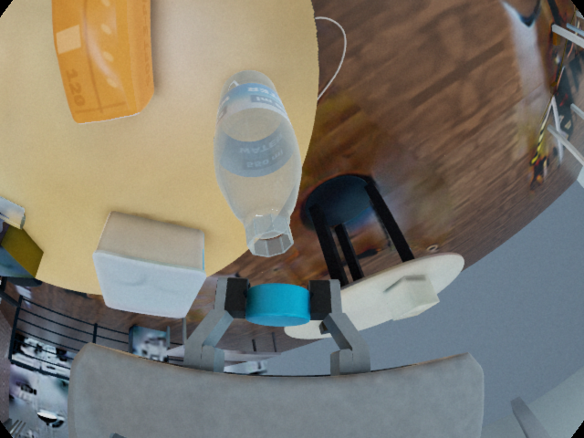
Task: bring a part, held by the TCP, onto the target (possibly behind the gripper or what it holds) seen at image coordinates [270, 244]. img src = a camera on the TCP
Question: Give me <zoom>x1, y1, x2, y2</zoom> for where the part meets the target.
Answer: <zoom>210, 220, 350, 360</zoom>
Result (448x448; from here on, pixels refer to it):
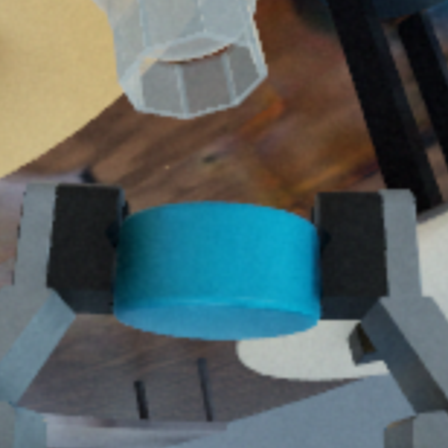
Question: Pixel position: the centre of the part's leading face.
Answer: [219, 231]
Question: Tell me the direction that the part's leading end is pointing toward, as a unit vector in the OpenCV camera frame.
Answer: [0.01, -0.83, 0.56]
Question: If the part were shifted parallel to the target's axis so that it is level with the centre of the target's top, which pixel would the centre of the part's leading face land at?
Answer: [193, 92]
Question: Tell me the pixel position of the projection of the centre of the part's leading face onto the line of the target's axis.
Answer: [220, 220]
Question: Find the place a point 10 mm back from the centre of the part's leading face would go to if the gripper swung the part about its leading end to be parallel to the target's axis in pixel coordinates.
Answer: [230, 290]
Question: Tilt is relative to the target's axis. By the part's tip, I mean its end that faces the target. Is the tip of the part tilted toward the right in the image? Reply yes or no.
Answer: yes
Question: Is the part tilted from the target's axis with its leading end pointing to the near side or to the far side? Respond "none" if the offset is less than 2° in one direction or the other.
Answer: near side
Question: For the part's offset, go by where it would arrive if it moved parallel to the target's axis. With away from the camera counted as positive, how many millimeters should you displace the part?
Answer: -4.1 mm
